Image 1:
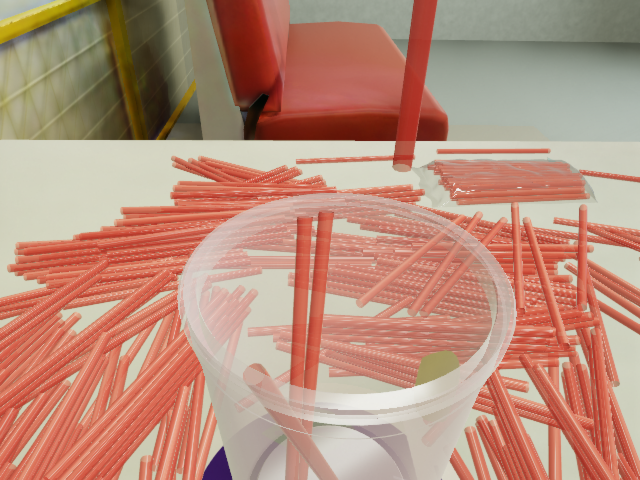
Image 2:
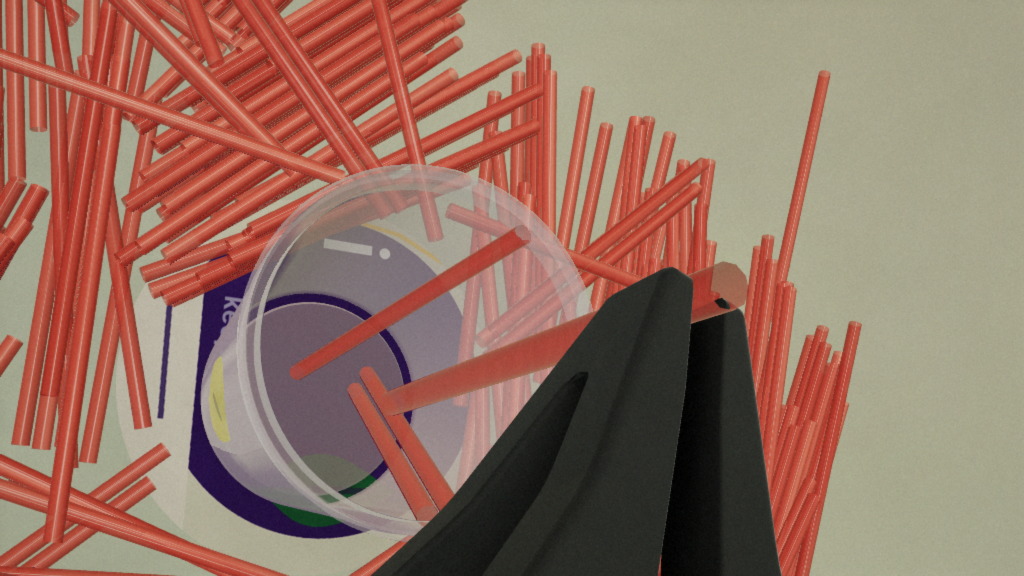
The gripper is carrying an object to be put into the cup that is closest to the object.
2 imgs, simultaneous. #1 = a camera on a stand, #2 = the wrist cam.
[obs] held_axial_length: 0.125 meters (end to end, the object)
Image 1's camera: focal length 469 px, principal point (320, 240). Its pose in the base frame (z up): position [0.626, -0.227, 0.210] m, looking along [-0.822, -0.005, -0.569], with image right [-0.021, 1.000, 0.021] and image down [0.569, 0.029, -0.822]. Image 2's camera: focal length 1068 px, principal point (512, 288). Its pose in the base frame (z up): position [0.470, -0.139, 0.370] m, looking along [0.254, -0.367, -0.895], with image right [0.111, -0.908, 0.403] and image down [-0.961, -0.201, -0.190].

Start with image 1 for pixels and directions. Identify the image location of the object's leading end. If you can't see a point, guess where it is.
(401, 167)

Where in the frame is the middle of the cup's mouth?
(345, 271)

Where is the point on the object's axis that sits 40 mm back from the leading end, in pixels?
(423, 17)

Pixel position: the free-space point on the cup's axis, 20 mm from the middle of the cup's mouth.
(349, 211)

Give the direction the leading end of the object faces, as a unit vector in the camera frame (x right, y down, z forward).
[-0.03, 0.82, 0.58]

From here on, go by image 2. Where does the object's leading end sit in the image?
(391, 403)

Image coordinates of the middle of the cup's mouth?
(433, 347)

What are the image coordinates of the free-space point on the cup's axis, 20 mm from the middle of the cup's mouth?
(462, 334)

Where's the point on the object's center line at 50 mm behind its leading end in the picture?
(477, 373)

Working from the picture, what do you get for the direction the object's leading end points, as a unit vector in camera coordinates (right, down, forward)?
[-0.40, 0.20, 0.90]

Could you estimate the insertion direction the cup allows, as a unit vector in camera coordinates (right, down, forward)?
[-0.40, 0.19, 0.90]

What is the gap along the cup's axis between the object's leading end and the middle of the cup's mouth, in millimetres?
23.9 mm

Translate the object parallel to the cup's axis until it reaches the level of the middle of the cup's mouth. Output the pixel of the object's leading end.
(361, 412)

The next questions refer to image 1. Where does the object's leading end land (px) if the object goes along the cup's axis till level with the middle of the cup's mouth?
(392, 236)

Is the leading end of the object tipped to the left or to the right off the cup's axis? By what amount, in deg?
Left, 1 deg

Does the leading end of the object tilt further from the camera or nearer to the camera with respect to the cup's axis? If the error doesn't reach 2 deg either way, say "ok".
ok

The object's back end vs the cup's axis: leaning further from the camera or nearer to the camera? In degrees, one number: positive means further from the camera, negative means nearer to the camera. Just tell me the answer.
0

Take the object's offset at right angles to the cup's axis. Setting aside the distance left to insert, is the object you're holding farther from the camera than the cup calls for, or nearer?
Farther

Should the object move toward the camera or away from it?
toward

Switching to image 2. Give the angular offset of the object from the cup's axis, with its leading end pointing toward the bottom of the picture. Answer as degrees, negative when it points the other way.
1
